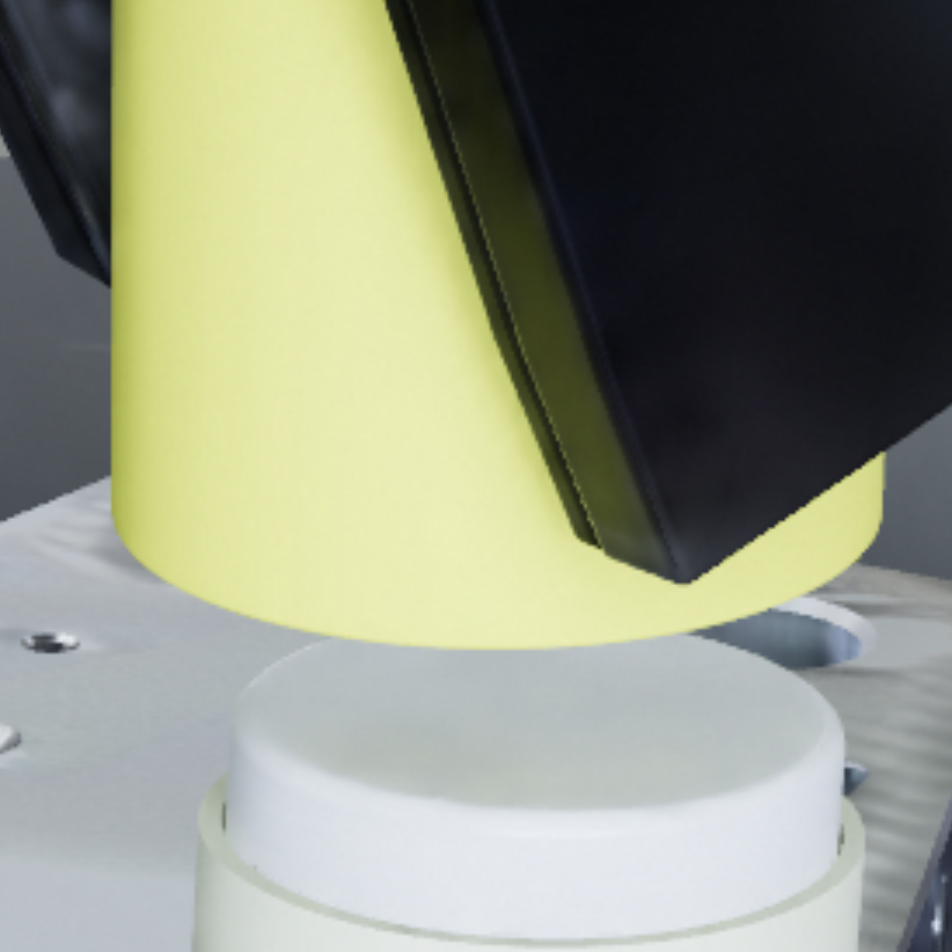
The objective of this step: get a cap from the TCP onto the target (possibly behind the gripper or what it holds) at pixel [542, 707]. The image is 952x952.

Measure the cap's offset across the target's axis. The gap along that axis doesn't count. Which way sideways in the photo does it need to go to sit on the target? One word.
right
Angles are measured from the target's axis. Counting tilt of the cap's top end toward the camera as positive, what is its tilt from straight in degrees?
3°
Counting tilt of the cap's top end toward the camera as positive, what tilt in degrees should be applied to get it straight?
-3°
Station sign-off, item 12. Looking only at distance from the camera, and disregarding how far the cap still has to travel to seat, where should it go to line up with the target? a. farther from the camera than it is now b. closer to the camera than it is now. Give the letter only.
a
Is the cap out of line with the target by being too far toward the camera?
Yes
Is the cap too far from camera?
No
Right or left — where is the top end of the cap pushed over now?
It is pushed over to the left.
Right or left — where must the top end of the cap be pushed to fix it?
It must be pushed to the right.
